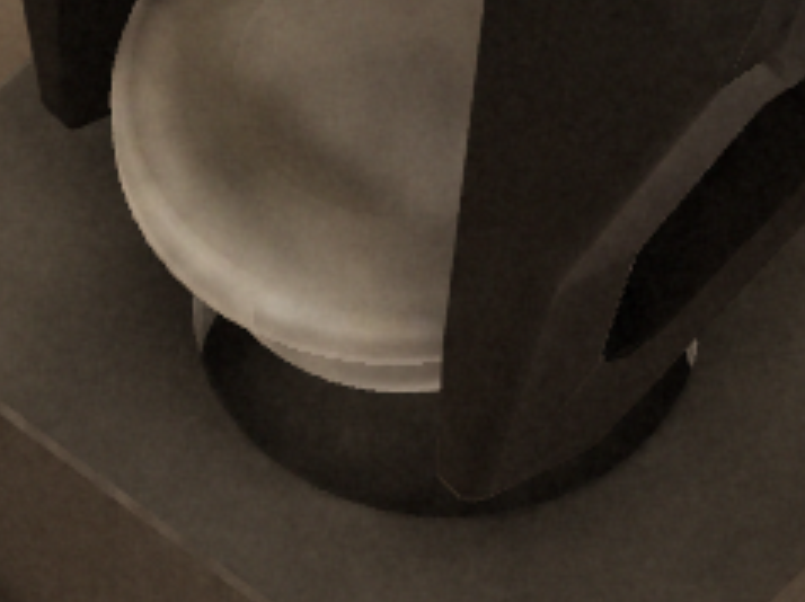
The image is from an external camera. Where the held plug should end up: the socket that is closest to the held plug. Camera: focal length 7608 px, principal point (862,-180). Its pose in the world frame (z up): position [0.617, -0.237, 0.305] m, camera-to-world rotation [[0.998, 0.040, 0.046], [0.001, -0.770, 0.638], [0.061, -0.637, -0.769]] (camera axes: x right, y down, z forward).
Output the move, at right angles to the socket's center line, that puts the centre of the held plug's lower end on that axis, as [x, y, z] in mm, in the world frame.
[3.0, -1.0, 0.0]
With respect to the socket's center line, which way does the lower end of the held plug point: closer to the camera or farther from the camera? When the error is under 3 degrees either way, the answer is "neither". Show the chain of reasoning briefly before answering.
If it were straight, the held plug would be seen about 37° from end-on
It's seen about 33° from end-on
Its upper end leans 37 - 33 = 4° closer to the camera, so its lower end points farther from the camera
So: farther
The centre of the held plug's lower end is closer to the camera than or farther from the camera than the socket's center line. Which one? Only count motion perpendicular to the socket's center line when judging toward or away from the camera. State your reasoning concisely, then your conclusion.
Lower end at (409,217), socket at (447,308)
Gap along the axis ≈ 9.7 mm
Pushed straight in, it lands at (407,295)
Its miss has a component of 11.3 px farther from the camera
Scale that way ≈ 10.97 px/mm
Offset = 11.3 / 10.97 = 1.0 mm
So: farther
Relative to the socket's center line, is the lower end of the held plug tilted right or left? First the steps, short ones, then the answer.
Lower end at (409,217)
10 mm back along its center line: (405,141)
If it were straight, that would be at (411,134)
The difference has a component of 5.6 px left
At about 13.91 px/mm, that's 5.6 / 13.91 = 0.4 mm
Its upper end leans asin(0.4 / 10) = 2° that way, so its lower end points right
So: right
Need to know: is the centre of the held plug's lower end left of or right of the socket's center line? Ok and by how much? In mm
3.0 mm left
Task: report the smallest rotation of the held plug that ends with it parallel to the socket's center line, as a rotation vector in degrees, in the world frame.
[-3, 2, 0]
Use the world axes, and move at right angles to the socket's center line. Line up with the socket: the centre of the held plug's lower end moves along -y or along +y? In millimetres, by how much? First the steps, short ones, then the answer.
Move right ≈ 3.0 mm, along [1.00, 0.01, 0.00]
Move farther from the camera ≈ -1.0 mm, along [-0.01, 1.00, 0.00]
y: 3.0 × 0.01 + -1.0 × 1.0 = -1.0 mm
So: 1.0 mm -y
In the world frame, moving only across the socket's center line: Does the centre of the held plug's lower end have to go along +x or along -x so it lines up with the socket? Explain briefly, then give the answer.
Move right ≈ 3.0 mm, along [1.00, 0.01, 0.00]
Move farther from the camera ≈ -1.0 mm, along [-0.01, 1.00, 0.00]
x: 3.0 × 1.0 + -1.0 × -0.01 = 3.0 mm
So: +x
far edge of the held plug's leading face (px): (414,45)
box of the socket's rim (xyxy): [193, 106, 700, 517]
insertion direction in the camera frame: [-0.06, 0.64, 0.77]
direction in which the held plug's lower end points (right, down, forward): [-0.02, 0.59, 0.81]
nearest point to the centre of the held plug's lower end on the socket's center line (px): (450,230)
